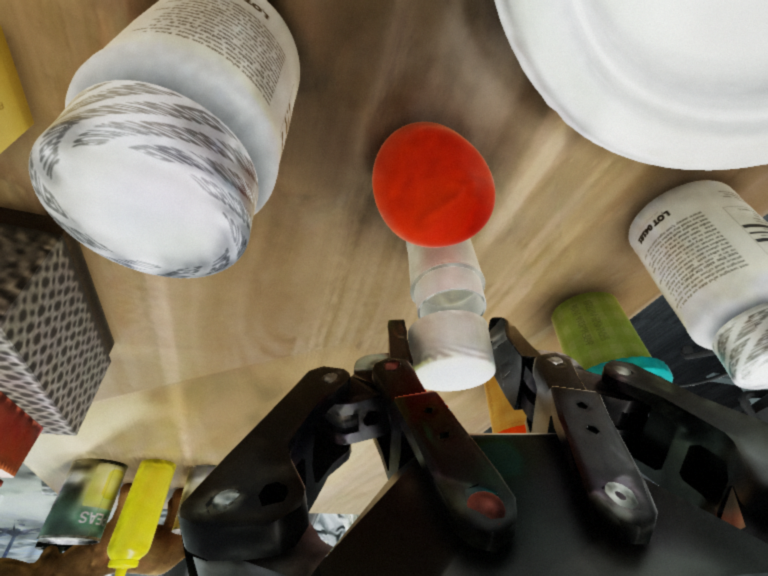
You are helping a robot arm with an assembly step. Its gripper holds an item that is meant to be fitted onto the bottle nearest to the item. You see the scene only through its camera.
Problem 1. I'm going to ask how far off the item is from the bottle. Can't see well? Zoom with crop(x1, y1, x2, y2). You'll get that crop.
crop(360, 240, 530, 410)
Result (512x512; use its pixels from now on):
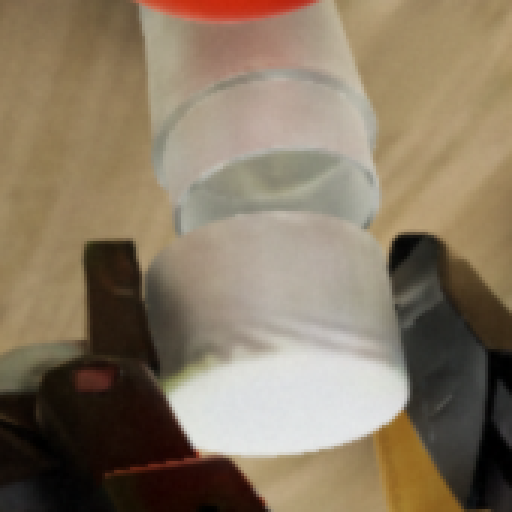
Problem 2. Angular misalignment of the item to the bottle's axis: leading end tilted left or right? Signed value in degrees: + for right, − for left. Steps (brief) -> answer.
Leading end at (263, 275)
20 mm back along its center line: (282, 413)
If it were straight, that would be at (285, 406)
The difference has a component of 3.6 px left
At about 7.99 px/mm, that's 3.6 / 7.99 = 0.5 mm
Its rear end leans asin(0.5 / 20) = 1° that way, so its leading end points right
Answer: 1
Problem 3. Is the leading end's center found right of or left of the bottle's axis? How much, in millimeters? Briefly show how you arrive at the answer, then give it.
Leading end at (263, 275), bottle at (276, 214)
Gap along the axis ≈ 9.7 mm
Pushed straight on, it lands at (253, 219)
Its miss has a component of 23.4 px left
Scale that way ≈ 7.12 px/mm
Offset = 23.4 / 7.12 = 3.3 mm
Answer: 3.3 mm left
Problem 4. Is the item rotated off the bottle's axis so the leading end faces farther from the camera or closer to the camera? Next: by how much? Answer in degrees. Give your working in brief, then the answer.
If it were straight, the item would be seen about 56° from end-on
It's seen about 61° from end-on
Its rear end leans 61 - 56 = 5° farther from the camera, so its leading end points closer to the camera
Answer: 5° closer
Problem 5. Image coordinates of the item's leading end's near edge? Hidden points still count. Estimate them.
(250, 212)
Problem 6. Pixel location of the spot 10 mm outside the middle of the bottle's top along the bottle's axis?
(287, 273)
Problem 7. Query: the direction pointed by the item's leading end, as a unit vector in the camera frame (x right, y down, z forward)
[-0.03, -0.81, 0.59]
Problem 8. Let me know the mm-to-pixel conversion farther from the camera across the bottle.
4.2
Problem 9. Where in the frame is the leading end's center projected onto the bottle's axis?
(286, 270)
